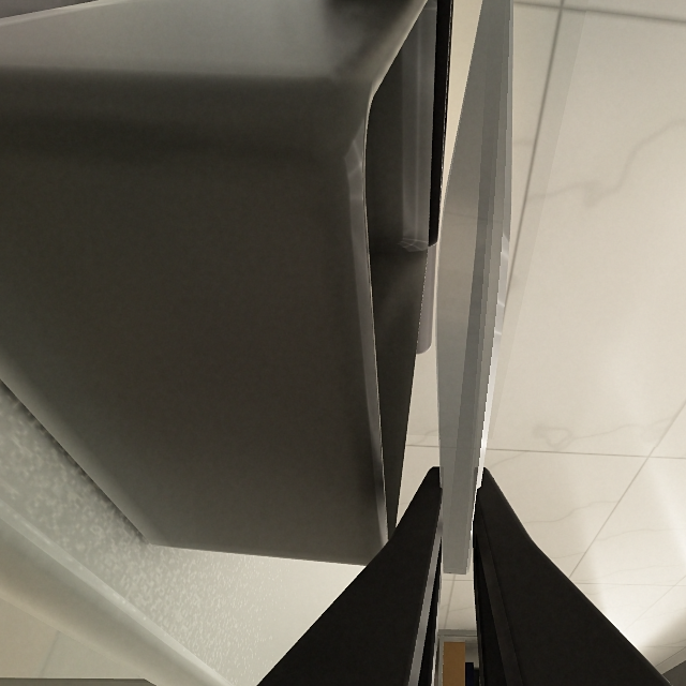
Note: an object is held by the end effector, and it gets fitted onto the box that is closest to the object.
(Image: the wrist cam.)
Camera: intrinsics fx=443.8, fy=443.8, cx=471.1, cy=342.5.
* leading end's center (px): (470, 239)
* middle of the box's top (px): (417, 231)
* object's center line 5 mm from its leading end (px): (483, 240)
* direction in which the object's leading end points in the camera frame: [-1.00, -0.07, 0.01]
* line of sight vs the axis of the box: 87°
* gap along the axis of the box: 20.0 mm
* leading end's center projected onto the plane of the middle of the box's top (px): (417, 235)
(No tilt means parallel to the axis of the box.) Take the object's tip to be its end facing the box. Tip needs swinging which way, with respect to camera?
Toward the camera.
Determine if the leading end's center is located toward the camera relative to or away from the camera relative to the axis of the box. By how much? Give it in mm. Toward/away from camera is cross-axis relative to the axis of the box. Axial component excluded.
Can't tell exactly from this view: somewhere between 17.0 mm toward and 10.0 mm away. I'd look again from closer, or from another side.
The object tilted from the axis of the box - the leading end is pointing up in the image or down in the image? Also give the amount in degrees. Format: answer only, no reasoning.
down, 1°
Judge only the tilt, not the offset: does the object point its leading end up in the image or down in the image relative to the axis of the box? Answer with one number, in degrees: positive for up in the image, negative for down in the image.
-1
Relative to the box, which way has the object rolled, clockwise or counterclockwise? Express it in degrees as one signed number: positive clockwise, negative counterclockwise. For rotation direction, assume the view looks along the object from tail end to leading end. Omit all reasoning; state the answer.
-7
